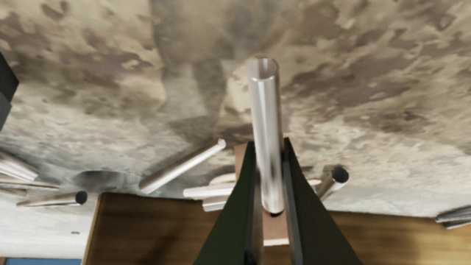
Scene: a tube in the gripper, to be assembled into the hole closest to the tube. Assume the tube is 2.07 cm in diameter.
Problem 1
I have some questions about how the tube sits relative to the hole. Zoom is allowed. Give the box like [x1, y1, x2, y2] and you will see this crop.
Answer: [210, 140, 330, 260]
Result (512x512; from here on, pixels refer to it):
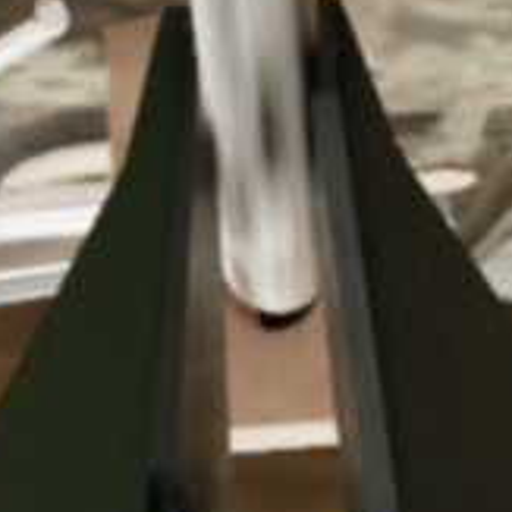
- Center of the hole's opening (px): [270, 274]
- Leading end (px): [275, 257]
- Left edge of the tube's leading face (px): [221, 259]
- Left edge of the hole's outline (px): [217, 279]
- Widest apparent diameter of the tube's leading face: 111 px
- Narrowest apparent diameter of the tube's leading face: 106 px
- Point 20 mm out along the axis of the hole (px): [237, 251]
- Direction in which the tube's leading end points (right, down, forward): [0.15, 0.48, 0.87]
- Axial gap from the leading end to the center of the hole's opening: 5 mm
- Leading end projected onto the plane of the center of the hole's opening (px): [283, 263]
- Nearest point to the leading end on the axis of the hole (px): [262, 268]
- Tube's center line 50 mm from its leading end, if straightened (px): [182, 188]
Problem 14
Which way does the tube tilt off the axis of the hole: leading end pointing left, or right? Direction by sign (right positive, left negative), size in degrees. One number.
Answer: -16
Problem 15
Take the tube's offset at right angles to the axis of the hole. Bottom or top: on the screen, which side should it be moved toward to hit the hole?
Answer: bottom
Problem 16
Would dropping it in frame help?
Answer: Yes
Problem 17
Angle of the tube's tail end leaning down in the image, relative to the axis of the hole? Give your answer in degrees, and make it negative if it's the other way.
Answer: -2
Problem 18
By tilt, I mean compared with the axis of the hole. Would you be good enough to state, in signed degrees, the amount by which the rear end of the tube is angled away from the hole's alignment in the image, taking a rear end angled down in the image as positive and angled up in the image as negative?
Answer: -2°
